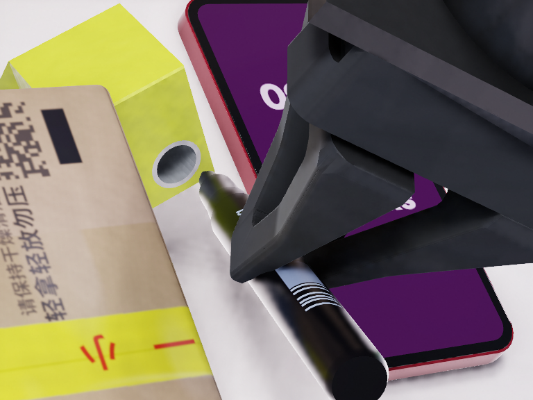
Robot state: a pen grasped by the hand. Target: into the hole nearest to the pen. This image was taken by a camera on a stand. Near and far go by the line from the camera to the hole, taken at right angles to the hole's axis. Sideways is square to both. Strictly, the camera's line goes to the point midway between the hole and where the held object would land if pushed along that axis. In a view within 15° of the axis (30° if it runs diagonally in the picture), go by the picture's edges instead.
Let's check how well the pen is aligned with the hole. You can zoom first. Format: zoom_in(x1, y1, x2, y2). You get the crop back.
zoom_in(100, 40, 300, 240)
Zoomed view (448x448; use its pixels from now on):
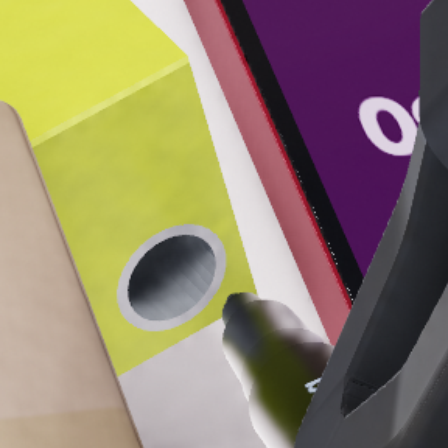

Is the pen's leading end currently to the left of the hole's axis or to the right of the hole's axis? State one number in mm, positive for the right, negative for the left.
3.7

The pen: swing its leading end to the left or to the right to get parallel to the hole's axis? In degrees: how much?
3 degrees left

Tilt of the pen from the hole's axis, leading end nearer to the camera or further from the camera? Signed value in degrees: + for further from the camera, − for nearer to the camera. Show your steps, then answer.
If it were straight, the pen would be seen about 45° from end-on
It's seen about 23° from end-on
Its rear end leans 45 - 23 = 22° nearer to the camera, so its leading end points further from the camera
So: 22

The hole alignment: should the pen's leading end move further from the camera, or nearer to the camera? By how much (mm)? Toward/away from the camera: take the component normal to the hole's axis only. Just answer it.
8.1 mm nearer

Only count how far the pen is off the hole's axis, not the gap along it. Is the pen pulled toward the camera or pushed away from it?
pushed

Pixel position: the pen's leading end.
(233, 299)

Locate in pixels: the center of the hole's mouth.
(172, 278)

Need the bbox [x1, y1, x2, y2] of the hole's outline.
[128, 235, 215, 320]

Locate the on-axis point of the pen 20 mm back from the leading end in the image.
(272, 351)

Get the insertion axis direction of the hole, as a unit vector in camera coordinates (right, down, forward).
[-0.52, -0.52, 0.68]

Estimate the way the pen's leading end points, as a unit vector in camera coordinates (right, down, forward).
[-0.27, -0.33, 0.90]

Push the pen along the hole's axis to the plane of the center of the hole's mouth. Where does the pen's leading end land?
(225, 291)

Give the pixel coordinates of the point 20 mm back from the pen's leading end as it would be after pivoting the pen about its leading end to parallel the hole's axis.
(313, 383)

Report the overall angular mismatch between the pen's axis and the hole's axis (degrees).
22
